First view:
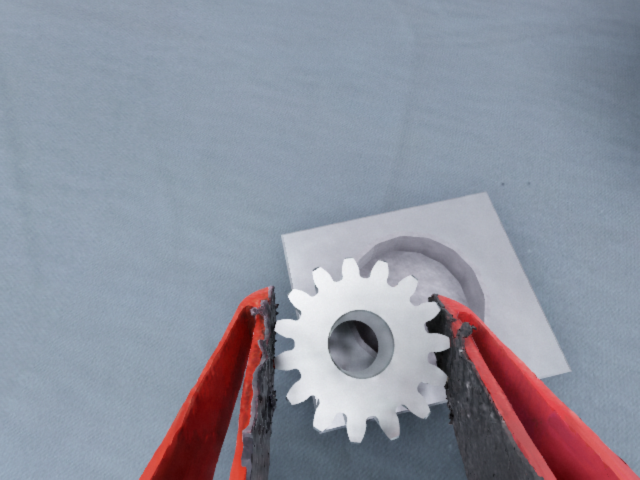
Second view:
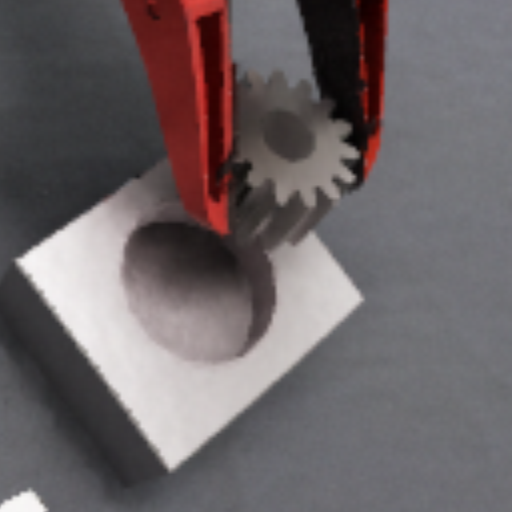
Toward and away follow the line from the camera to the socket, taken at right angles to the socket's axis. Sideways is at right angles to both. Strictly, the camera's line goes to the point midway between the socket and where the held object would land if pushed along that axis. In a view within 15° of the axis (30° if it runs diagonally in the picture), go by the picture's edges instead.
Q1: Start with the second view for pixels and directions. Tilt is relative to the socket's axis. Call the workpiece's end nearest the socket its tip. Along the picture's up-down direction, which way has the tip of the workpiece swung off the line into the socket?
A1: Downward
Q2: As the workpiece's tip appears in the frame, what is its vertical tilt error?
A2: Tip tilted down
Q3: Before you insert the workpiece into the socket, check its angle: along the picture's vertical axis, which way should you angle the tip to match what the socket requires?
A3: Up
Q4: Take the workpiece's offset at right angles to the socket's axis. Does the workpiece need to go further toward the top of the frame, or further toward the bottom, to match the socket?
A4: Further toward the bottom
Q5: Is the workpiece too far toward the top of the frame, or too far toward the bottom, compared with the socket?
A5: Too far toward the top
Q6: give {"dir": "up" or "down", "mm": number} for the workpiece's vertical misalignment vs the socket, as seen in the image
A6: {"dir": "up", "mm": 10.3}
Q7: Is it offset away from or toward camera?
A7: Away
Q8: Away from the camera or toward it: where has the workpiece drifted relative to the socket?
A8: Away from it
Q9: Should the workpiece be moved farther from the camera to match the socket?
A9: No
